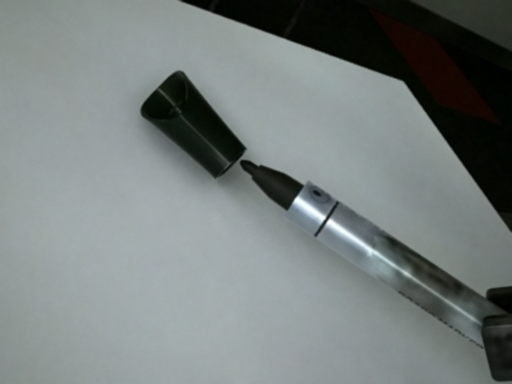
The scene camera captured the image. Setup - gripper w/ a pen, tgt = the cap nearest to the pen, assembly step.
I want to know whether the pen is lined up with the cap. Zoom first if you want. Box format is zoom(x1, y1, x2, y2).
zoom(190, 100, 310, 220)
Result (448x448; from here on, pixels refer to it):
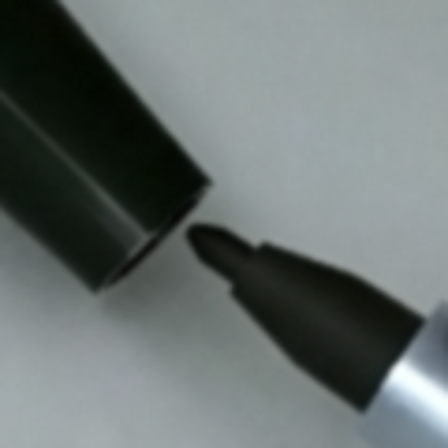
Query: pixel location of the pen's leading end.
(187, 227)
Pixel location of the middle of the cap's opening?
(154, 239)
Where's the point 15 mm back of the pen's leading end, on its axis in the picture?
(318, 315)
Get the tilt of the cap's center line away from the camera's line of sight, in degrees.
85.8
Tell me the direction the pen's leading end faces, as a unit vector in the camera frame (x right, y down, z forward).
[-0.83, -0.56, 0.07]
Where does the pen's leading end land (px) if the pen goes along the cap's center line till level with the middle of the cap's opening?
(177, 218)
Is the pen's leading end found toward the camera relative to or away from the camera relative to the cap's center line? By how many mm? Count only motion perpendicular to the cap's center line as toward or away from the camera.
Hard to tell from this view: somewhere between 6.0 mm toward and 14.0 mm away. I'd look again from closer, or from another side.
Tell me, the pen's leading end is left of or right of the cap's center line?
Right
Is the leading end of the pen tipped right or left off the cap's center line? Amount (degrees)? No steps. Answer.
12.1° left
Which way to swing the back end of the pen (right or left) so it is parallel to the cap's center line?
Left
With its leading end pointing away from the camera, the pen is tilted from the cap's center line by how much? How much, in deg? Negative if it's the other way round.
2.8
